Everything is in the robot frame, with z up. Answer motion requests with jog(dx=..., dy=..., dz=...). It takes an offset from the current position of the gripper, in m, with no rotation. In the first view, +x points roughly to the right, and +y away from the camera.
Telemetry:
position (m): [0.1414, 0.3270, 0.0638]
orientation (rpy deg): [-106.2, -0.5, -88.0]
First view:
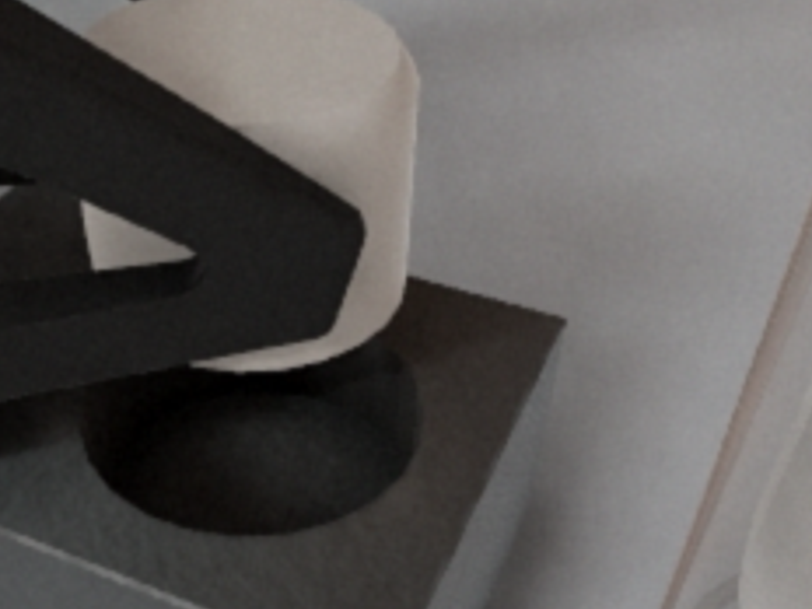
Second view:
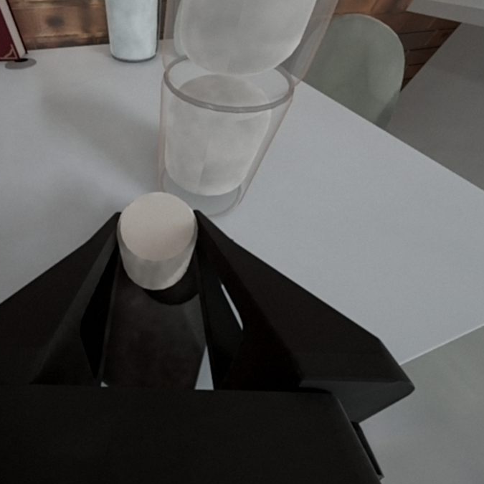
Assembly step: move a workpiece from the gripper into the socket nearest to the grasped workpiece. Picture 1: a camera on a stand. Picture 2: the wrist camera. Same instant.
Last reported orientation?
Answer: [-106.2, -0.5, -88.0]
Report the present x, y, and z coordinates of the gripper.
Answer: [0.1414, 0.3270, 0.0638]
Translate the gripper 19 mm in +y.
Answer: jog(dx=0.0000, dy=0.0190, dz=0.0000)
